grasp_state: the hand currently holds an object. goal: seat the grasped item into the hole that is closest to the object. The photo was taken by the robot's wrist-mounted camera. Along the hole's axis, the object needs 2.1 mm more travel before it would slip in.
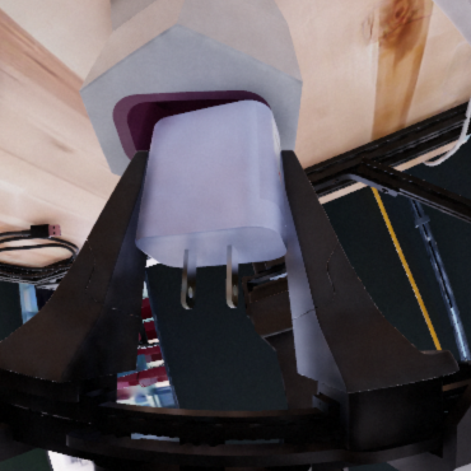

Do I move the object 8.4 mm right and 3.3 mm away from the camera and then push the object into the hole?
No. That move goes the wrong way. Tilt the object's back end 7° toward the camera, pivoting on its leading end. Twist it 15° clockwise, as seen from its back end. Move the object 8.4 mm left and 3.3 mm away from the camera. Then push it straight in.

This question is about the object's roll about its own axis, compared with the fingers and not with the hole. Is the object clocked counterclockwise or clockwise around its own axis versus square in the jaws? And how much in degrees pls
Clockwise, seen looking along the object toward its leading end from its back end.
16° counterclockwise

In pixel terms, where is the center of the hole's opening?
(192, 134)

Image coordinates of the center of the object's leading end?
(216, 133)

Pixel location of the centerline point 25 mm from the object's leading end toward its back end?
(213, 196)

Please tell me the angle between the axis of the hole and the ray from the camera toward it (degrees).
44

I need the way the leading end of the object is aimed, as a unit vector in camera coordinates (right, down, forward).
[0.01, -0.83, 0.56]

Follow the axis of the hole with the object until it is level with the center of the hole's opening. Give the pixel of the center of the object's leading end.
(216, 129)

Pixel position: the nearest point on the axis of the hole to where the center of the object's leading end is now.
(192, 138)

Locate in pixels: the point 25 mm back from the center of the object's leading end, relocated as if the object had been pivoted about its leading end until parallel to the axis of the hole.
(213, 190)
